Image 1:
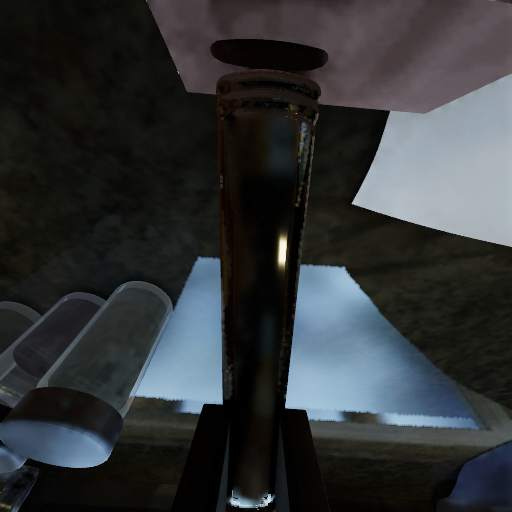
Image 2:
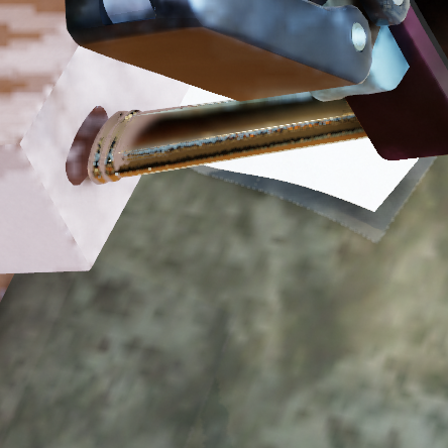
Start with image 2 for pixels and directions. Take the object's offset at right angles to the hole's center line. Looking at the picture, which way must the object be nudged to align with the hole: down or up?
Up

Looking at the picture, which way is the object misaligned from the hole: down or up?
Down

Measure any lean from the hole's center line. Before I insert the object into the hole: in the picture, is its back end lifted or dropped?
Lifted

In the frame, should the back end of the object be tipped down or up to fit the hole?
down

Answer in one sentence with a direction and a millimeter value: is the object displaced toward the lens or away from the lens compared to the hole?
It is displaced 1.4 mm away from the lens.

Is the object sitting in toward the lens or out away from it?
out

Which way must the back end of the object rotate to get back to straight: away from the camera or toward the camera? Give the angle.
Away from the camera, 2°

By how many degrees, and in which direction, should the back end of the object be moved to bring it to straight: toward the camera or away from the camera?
2°, away from the camera
